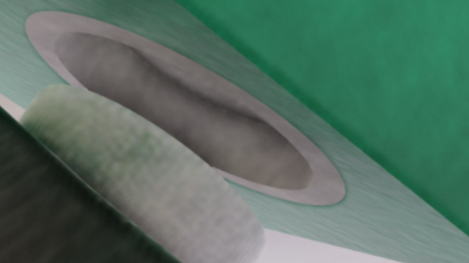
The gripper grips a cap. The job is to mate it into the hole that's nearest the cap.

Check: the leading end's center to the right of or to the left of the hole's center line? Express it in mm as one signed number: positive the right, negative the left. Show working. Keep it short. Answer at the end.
Leading end at (150, 173), hole at (180, 116)
Gap along the axis ≈ 6.4 mm
Pushed straight in, it lands at (182, 116)
Its miss has a component of 1.9 px to the right
Scale that way ≈ 10.25 px/mm
Offset = 1.9 / 10.25 = 0.2 mm
=> 0.2
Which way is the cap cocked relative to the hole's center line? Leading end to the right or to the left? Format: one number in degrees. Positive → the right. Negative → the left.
6
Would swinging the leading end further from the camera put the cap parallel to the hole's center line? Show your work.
If it were straight, the cap would be seen about 81° from end-on
It's seen about 74° from end-on
Its rear end leans 81 - 74 = 7° nearer to the camera, so its leading end points further from the camera
=> No
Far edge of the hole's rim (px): (165, 142)
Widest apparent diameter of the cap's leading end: 276 px
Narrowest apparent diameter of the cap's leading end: 75 px
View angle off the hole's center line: 76°
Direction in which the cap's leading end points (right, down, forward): [0.57, -0.79, 0.23]
